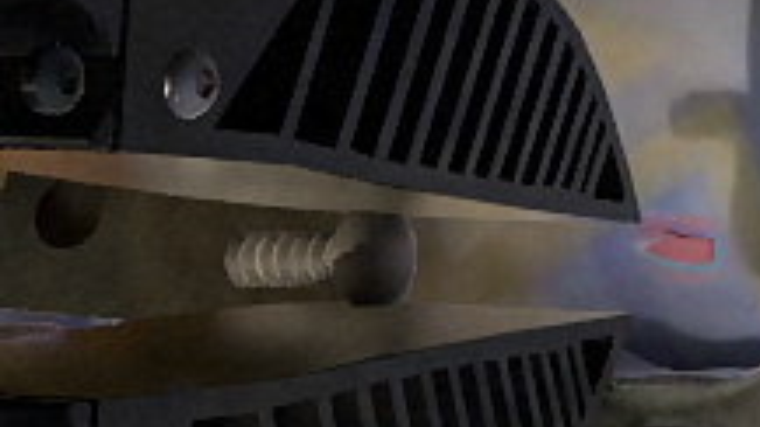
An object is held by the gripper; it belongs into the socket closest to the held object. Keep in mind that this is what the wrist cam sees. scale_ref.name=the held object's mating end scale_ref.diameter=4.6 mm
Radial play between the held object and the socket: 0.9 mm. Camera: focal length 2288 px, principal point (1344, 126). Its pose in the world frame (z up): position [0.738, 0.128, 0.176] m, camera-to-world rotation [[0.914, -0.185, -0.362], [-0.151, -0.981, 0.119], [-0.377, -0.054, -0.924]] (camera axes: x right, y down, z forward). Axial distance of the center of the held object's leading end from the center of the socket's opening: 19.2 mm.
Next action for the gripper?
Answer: Swing the object's tail end 15 deg down in the image and 4 deg toward the camera, pivoting on its leading end. Shift the object 0.9 mm away from the camera. Then push it straight in.
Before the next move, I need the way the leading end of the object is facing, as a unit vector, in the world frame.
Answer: [-0.98, 0.15, 0.12]
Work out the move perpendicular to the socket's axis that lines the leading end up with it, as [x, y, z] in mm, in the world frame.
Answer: [-0.1, -0.3, -0.8]
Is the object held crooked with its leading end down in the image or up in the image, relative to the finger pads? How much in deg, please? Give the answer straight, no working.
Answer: Down, 4 deg
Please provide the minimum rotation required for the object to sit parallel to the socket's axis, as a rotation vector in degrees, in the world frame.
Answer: [-3, -7, -14]
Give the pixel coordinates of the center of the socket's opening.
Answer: (69, 213)
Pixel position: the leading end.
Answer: (225, 259)
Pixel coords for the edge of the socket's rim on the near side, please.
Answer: (38, 203)
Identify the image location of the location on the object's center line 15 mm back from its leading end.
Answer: (384, 257)
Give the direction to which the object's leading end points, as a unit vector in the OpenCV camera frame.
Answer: [-0.97, 0.03, 0.26]
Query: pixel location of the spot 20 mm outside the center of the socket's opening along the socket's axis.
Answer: (240, 266)
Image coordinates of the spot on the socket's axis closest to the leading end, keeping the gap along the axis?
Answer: (233, 264)
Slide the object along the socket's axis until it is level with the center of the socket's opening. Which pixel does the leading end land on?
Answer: (61, 208)
